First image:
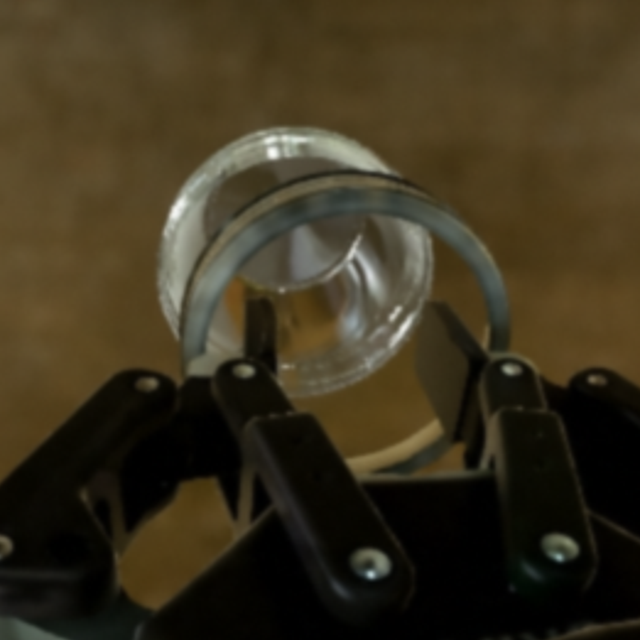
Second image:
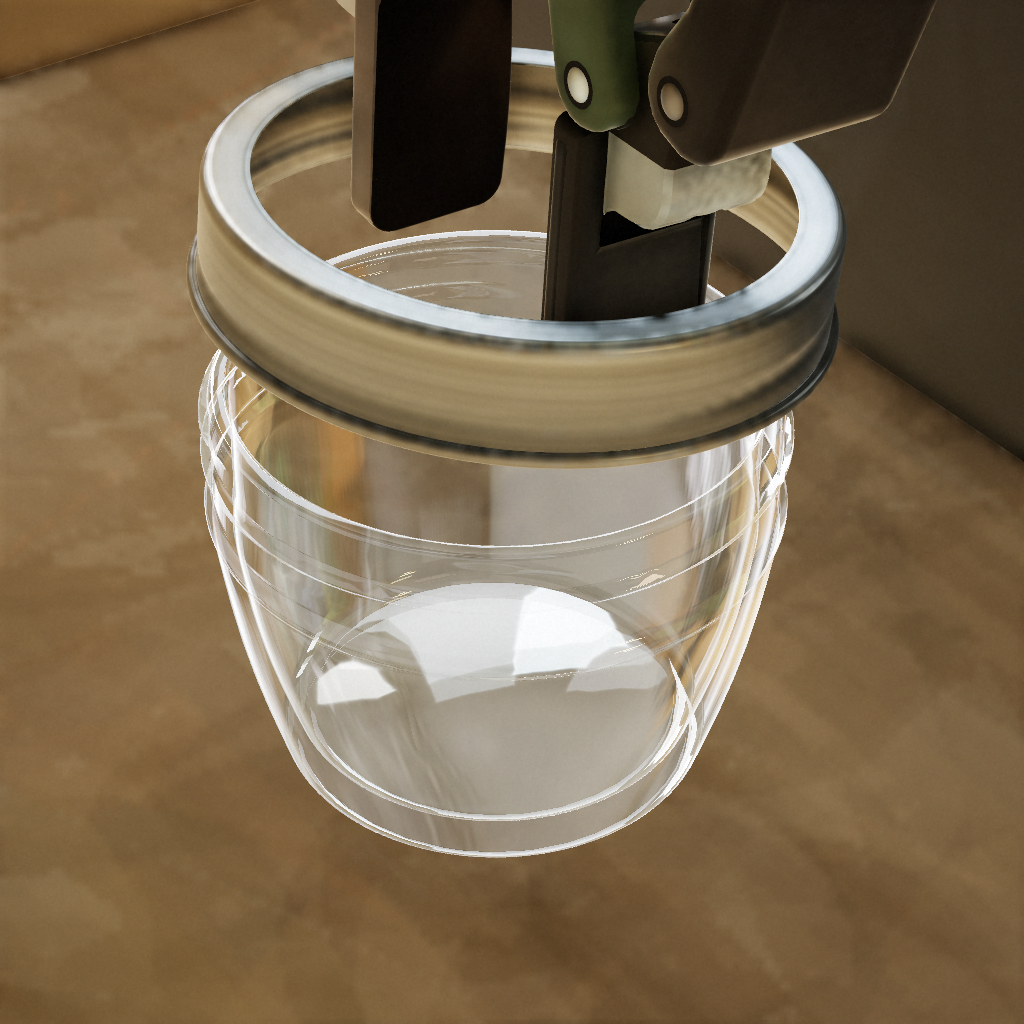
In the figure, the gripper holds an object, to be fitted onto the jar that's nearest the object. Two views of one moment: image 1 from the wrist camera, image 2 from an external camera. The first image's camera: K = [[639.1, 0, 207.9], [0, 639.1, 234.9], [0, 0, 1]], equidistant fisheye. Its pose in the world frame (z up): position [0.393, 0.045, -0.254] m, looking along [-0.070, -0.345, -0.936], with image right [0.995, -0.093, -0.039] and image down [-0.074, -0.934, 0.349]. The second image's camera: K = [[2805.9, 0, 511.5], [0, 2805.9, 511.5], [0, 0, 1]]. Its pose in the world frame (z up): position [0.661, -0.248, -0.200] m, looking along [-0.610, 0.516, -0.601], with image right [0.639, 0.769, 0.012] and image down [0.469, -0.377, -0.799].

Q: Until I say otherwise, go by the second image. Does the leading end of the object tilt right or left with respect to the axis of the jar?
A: Left

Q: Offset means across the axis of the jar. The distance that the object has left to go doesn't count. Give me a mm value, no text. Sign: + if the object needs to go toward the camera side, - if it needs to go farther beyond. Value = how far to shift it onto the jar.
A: -10.7

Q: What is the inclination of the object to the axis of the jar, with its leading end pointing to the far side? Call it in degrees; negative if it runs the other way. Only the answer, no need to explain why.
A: -3
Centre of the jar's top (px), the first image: x=299, y=282
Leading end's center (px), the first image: x=342, y=330
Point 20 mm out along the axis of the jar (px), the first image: x=306, y=313
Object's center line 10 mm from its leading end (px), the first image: x=348, y=345
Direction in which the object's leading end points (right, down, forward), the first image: [0.04, -0.26, 0.97]
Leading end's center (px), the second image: x=513, y=292
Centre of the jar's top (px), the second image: x=497, y=378
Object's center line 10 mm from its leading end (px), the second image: x=520, y=227
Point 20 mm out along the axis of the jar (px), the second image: x=498, y=259
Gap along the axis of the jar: 21.4 mm
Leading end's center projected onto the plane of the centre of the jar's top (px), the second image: x=511, y=422
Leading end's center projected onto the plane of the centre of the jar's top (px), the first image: x=331, y=296
